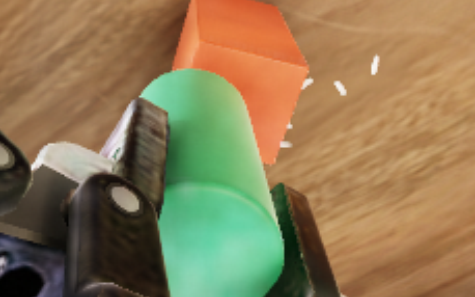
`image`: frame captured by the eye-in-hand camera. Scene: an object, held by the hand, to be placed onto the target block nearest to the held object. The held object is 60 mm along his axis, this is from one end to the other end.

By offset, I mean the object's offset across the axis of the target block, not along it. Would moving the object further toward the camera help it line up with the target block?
Yes

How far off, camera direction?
1 mm too far from the camera.
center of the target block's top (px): (237, 104)
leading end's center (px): (190, 121)
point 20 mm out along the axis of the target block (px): (244, 139)
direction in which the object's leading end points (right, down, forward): [0.07, -0.37, 0.93]
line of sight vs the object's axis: 24 deg
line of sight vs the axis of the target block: 23 deg
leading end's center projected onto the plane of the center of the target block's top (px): (190, 113)
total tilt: 1 deg
